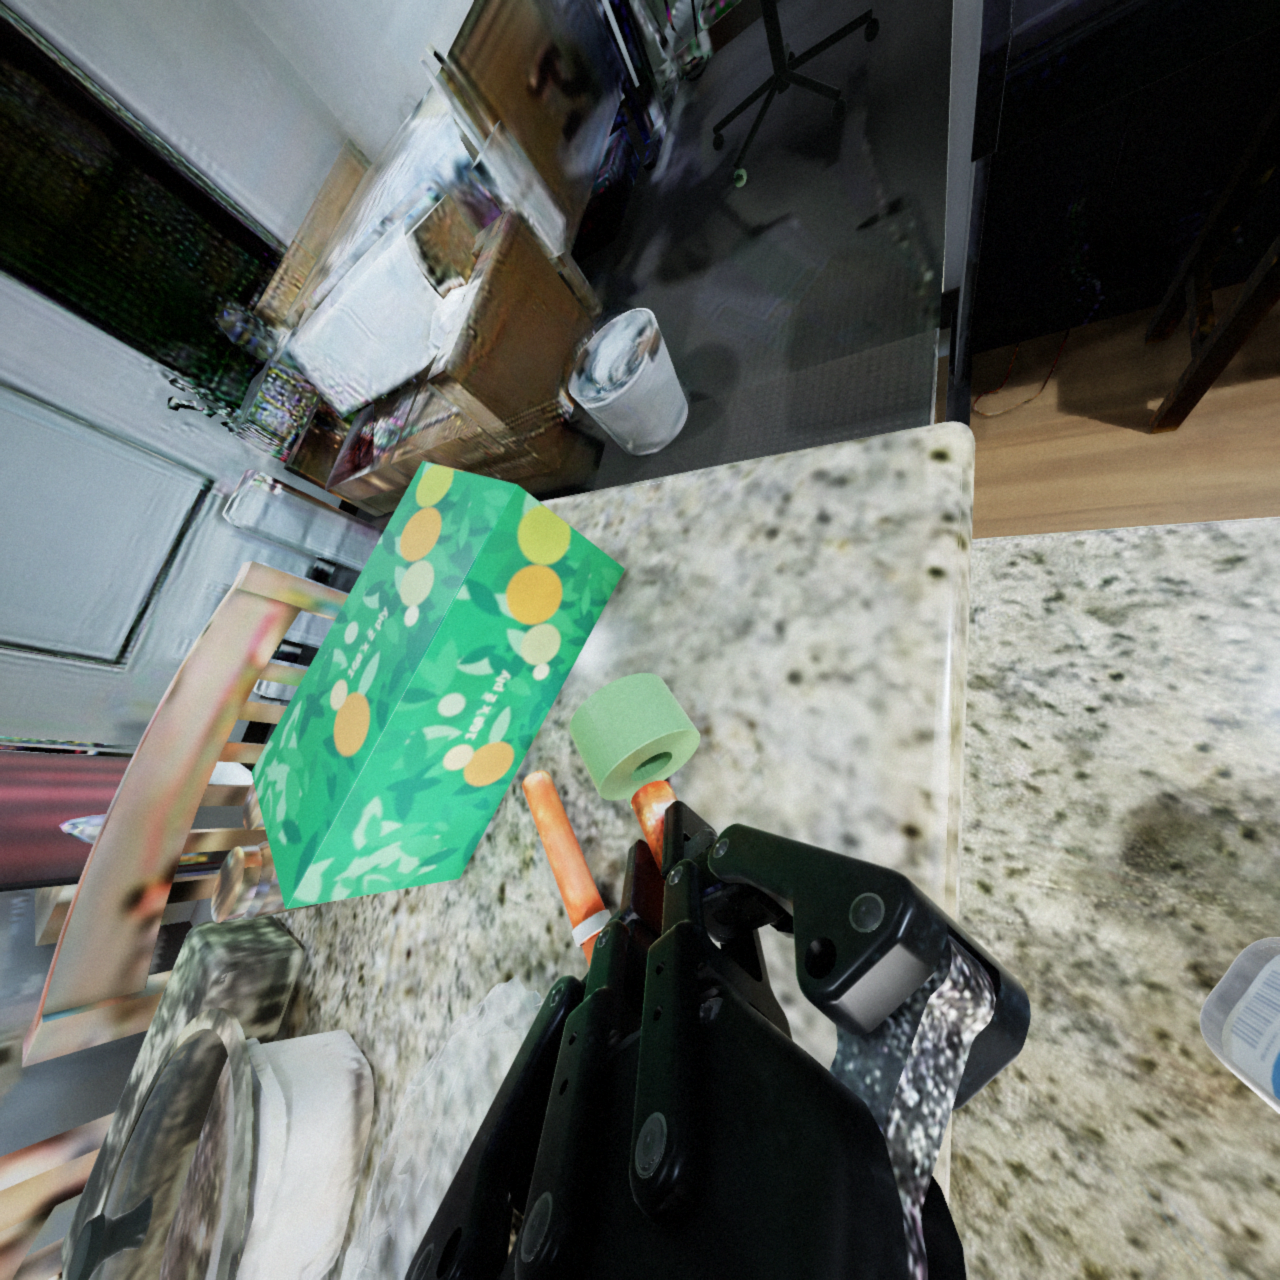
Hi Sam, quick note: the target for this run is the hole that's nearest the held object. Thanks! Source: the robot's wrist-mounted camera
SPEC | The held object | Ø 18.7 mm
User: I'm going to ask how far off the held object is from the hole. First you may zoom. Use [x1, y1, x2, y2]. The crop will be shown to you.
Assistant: [590, 720, 690, 820]
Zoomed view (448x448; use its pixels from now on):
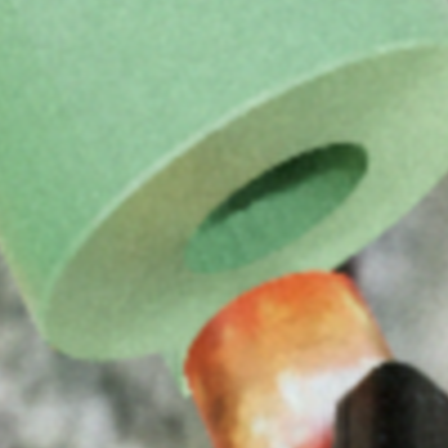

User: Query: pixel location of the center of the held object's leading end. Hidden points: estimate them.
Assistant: (274, 337)

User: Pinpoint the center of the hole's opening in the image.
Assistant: (277, 209)

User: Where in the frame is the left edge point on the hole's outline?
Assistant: (185, 266)

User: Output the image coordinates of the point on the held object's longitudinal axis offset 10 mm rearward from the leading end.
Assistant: (317, 428)

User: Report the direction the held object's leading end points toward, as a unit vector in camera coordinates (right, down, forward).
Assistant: [-0.37, -0.55, 0.75]

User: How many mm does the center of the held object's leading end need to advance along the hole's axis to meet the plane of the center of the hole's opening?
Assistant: 10 mm

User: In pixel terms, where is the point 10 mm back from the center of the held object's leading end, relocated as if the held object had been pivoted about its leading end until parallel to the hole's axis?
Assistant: (327, 433)

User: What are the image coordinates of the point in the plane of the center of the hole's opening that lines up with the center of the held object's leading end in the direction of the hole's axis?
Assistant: (228, 252)

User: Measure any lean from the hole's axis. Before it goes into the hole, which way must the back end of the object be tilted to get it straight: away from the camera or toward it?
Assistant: The back end must be tilted 14° away from the camera.

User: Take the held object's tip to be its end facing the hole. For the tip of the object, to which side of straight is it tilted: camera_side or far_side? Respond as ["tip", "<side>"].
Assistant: ["tip", "far_side"]

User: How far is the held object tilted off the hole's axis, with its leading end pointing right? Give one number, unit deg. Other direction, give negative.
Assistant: 3

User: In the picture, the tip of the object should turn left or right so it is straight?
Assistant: left

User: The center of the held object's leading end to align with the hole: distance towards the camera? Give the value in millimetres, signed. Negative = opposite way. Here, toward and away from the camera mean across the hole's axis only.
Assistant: 3
